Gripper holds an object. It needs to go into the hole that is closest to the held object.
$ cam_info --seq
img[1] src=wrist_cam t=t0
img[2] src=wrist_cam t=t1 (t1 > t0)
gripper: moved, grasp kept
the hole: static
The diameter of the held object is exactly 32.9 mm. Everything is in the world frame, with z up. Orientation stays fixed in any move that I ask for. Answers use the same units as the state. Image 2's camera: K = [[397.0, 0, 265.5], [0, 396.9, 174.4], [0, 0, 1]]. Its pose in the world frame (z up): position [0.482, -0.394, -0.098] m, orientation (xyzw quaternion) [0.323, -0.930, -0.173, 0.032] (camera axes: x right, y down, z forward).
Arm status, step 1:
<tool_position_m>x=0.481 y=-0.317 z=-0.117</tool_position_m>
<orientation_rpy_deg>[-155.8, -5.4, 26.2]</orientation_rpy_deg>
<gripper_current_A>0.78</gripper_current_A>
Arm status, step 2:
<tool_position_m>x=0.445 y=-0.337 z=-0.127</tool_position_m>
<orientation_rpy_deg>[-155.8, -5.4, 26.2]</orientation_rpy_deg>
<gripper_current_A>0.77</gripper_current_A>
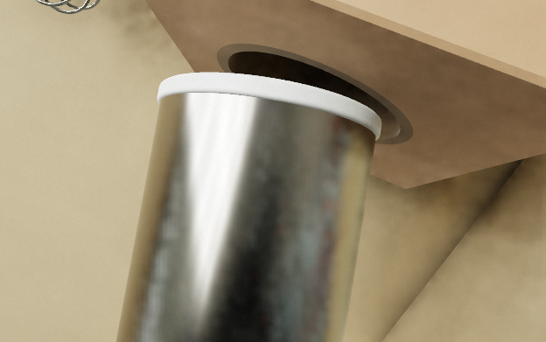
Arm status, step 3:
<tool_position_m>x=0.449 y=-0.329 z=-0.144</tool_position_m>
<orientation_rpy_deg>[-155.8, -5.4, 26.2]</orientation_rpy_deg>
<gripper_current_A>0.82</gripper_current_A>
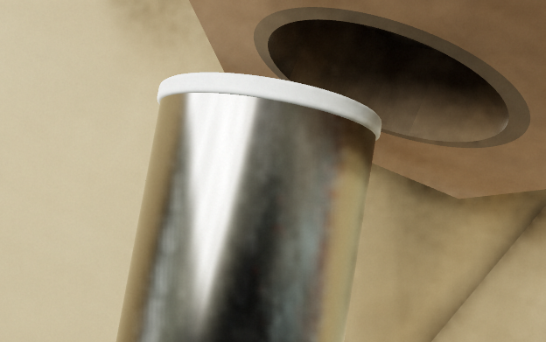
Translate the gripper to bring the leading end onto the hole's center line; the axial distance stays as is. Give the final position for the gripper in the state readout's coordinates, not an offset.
x=0.437 y=-0.334 z=-0.139
